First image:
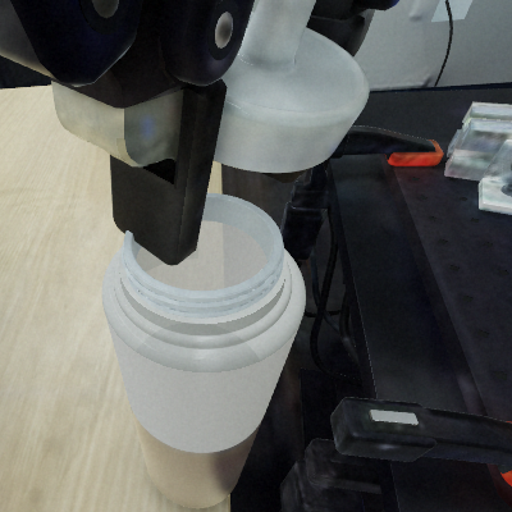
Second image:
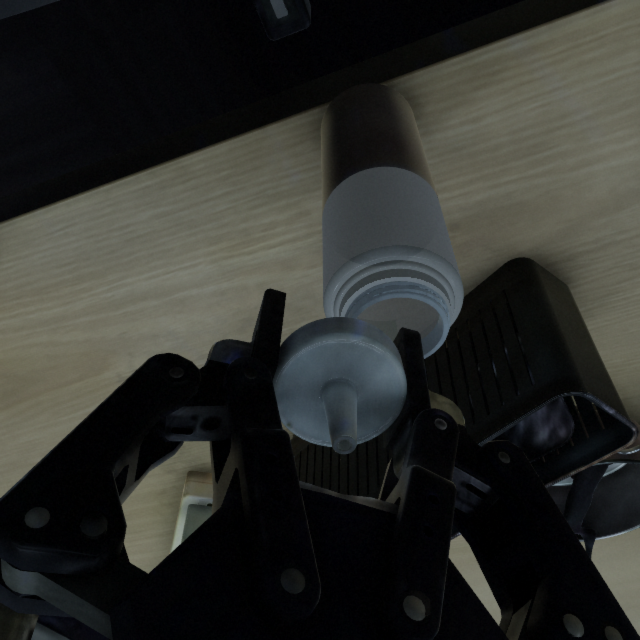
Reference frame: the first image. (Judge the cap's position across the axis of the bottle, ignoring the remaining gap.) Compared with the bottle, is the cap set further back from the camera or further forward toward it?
Further back
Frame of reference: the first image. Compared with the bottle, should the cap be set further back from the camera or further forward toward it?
Further forward
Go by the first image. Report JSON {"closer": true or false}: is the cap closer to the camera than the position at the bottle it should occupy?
{"closer": false}
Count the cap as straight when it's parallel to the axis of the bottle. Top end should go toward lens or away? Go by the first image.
away
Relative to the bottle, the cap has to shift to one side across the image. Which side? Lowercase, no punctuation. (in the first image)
left
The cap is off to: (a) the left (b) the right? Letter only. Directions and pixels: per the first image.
b
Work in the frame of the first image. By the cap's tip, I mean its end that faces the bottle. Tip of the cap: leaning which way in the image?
Left
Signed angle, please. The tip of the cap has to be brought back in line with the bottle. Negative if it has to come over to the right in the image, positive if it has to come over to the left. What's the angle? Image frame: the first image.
-15°
